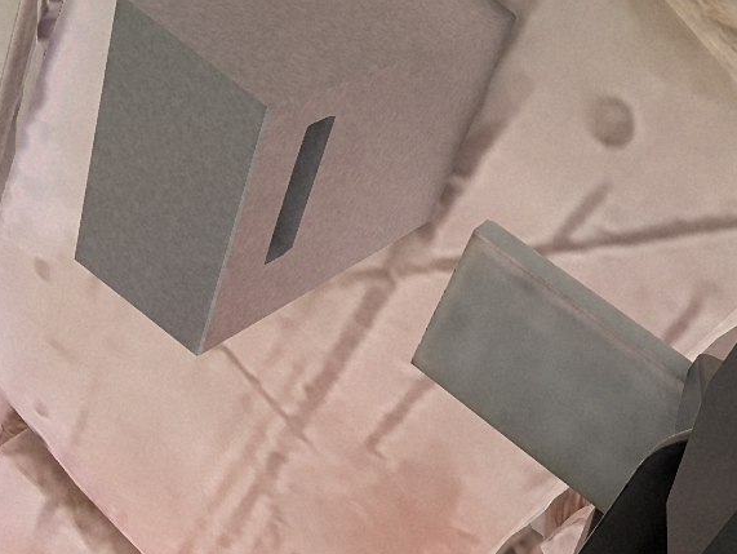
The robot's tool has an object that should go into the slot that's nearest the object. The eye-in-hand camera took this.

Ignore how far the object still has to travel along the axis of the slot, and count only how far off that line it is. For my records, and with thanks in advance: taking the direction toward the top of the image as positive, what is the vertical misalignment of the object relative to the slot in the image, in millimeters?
+2.3 mm

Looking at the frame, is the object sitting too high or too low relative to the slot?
Too high

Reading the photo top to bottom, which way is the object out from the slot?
Toward the top

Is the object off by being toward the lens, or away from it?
Toward the lens, 2.4 mm.

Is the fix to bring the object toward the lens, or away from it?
Away from the lens, 2.4 mm.

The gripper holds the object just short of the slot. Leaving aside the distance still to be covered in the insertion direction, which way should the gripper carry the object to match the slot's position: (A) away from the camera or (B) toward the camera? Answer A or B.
A
